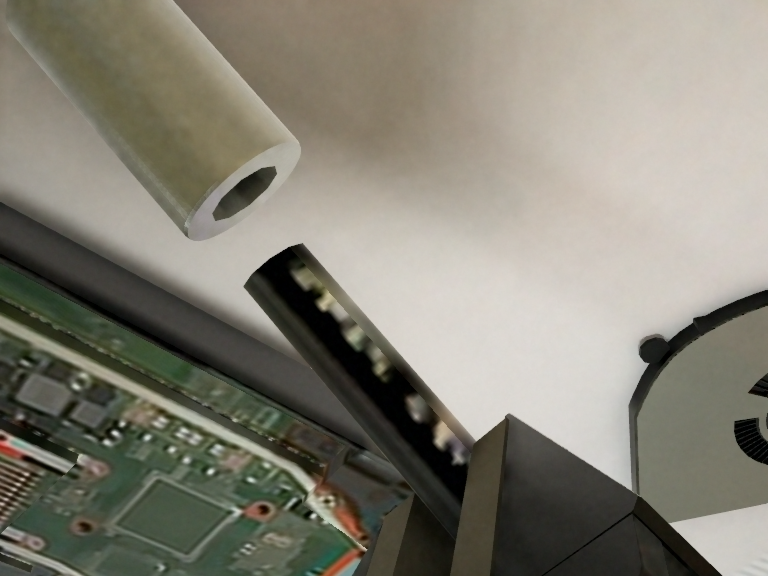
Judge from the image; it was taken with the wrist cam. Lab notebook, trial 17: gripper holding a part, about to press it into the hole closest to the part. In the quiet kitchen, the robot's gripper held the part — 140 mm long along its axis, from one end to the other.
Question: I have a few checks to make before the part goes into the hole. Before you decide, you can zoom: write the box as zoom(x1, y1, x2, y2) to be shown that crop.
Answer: zoom(80, 70, 510, 500)
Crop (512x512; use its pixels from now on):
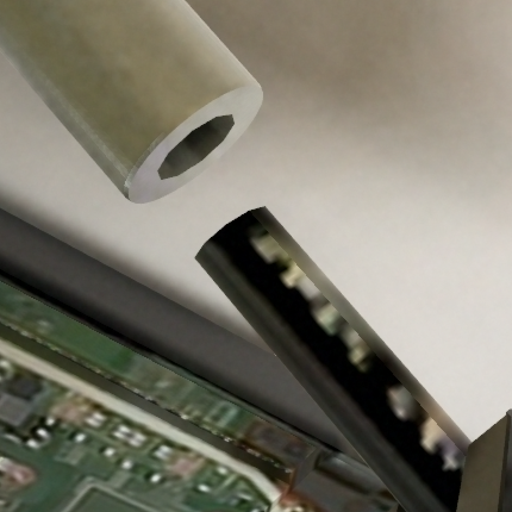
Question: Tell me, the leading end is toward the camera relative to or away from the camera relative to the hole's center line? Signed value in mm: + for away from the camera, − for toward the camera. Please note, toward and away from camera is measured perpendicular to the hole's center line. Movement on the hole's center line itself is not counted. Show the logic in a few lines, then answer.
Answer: Leading end at (230, 232), hole at (197, 146)
Gap along the axis ≈ 10.9 mm
Pushed straight in, it lands at (169, 161)
Its miss has a component of 6.8 px toward the camera
Scale that way ≈ 2.59 px/mm
Offset = 6.8 / 2.59 = 2.6 mm
Final answer: -2.6
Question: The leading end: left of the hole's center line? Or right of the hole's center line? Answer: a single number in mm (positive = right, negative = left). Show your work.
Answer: Leading end at (230, 232), hole at (197, 146)
Gap along the axis ≈ 10.9 mm
Pushed straight in, it lands at (169, 161)
Its miss has a component of 31.5 px left
Scale that way ≈ 8.69 px/mm
Offset = 31.5 / 8.69 = 3.6 mm
Final answer: -3.6
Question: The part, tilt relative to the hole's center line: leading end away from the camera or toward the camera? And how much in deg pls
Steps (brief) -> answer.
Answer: Leading end at (230, 232)
30 mm back along its center line: (406, 436)
If it were straight, that would be at (407, 435)
The difference has a component of 0.2 px away from the camera
At about 0.6 px/mm, that's 0.2 / 0.6 = 0.3 mm
Its back end leans asin(0.3 / 30) = 1° that way, so its leading end points toward the camera
Final answer: Toward, 1°
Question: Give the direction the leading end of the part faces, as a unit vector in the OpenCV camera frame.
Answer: [-0.66, -0.75, 0.09]
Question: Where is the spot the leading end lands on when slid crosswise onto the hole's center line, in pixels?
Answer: (257, 215)
